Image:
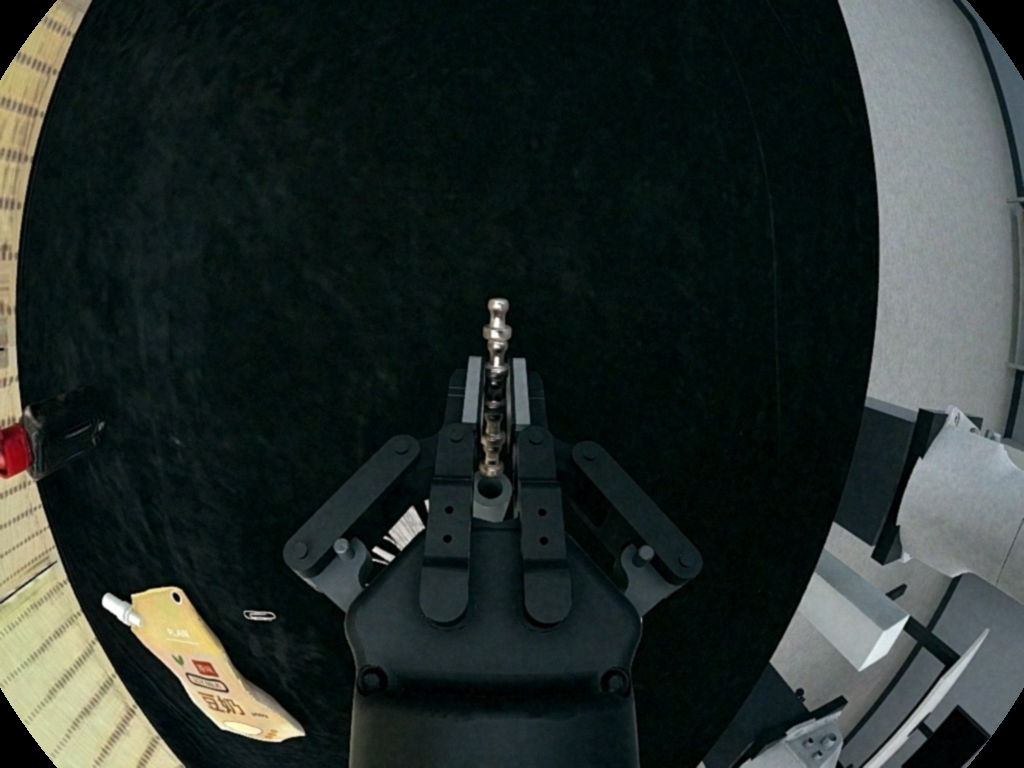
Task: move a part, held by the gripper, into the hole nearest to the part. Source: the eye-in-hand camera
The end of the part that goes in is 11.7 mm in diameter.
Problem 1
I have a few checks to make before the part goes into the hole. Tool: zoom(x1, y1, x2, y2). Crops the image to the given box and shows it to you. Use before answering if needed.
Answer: zoom(400, 370, 540, 510)
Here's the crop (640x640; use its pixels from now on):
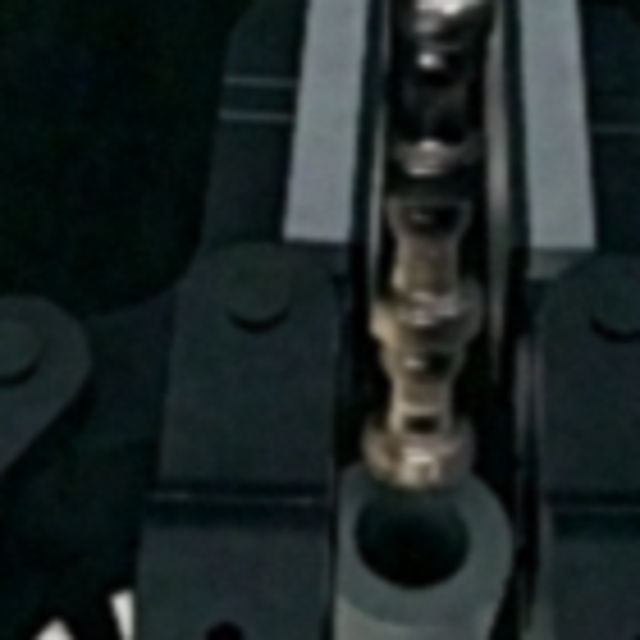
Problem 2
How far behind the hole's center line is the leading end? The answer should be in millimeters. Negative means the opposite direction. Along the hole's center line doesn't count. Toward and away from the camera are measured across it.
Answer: 5
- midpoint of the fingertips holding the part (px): [439, 66]
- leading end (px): [418, 463]
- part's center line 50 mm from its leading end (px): [436, 12]
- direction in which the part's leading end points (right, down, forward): [-0.05, 0.93, 0.37]
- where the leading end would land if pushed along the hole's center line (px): [411, 494]
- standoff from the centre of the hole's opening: 6 mm
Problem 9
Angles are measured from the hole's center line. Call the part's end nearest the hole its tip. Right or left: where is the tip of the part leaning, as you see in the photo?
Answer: right
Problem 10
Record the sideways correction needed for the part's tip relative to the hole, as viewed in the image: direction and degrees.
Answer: Left, 9.7°
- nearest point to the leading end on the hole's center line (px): [419, 507]
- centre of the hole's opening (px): [412, 537]
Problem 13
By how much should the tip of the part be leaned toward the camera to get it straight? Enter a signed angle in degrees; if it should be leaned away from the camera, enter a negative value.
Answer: -22.0°
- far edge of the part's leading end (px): [429, 434]
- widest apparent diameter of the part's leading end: 111 px
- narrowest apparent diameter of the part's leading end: 61 px
